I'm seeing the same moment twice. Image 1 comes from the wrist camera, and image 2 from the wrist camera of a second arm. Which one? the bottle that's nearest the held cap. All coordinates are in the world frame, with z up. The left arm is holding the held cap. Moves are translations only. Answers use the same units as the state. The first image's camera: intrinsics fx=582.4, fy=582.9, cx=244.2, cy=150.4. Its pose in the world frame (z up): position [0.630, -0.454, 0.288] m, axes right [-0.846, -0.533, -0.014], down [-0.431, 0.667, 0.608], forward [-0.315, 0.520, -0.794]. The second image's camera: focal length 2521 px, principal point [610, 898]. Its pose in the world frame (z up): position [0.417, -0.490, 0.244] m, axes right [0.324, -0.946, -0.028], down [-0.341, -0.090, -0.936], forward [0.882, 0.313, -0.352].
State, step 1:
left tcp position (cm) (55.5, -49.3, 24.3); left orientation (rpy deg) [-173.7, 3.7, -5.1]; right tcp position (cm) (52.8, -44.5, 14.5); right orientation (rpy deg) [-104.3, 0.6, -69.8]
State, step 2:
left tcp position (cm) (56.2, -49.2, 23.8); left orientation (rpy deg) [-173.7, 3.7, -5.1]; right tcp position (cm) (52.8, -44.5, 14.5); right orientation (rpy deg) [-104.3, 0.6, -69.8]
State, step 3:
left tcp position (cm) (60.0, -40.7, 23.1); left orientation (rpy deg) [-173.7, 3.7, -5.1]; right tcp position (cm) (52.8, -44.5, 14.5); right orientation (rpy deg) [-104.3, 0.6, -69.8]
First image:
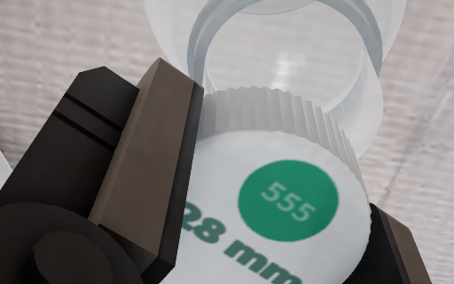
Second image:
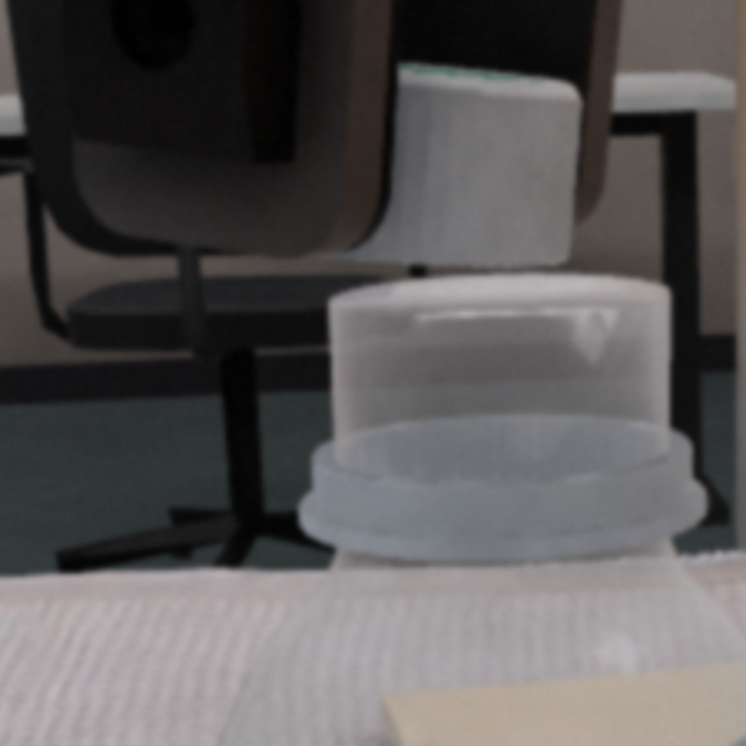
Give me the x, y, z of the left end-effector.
(60.0, -40.7, 23.1)
